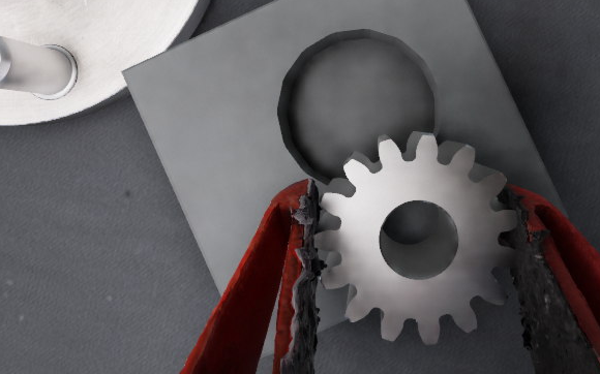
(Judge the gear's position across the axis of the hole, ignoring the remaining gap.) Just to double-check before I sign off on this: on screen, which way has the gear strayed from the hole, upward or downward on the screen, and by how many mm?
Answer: Downward, 27 mm

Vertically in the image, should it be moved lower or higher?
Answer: Higher

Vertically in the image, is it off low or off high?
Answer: Low

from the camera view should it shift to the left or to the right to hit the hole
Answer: to the left
